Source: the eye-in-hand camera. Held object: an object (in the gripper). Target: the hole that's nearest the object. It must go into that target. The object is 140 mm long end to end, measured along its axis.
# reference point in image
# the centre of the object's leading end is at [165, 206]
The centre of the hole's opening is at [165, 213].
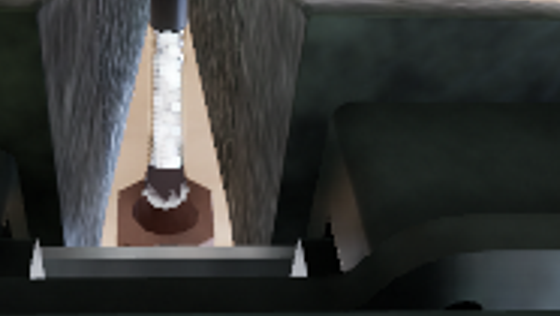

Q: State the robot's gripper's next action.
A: Swing the object's back end 10° nearer to the camera, pivoting on its leading end. Then guide it straight in.
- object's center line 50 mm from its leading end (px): [168, 35]
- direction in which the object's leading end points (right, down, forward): [-0.04, 0.81, 0.59]
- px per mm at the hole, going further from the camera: 3.6
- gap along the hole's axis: 2 mm
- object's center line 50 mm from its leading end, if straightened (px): [167, 63]
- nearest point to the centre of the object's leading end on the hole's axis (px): [165, 208]
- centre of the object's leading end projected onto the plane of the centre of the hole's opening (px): [165, 211]
